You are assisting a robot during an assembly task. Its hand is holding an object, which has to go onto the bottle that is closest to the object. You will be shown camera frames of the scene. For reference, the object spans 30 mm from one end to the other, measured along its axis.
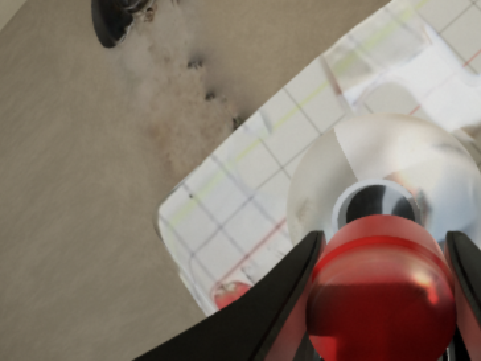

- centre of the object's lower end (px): (382, 270)
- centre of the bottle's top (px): (376, 222)
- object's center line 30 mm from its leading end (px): (380, 326)
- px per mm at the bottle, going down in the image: 3.9
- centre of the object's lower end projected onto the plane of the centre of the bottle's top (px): (385, 264)

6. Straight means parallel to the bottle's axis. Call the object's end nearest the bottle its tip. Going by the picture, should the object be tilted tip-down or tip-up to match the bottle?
tip-down

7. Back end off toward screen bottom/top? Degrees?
Toward screen bottom, 7°

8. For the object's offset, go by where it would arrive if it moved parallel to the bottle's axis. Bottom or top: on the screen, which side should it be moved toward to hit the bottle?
top

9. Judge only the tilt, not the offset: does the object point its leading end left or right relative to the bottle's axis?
left

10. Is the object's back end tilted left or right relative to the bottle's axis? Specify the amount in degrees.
right, 3 deg
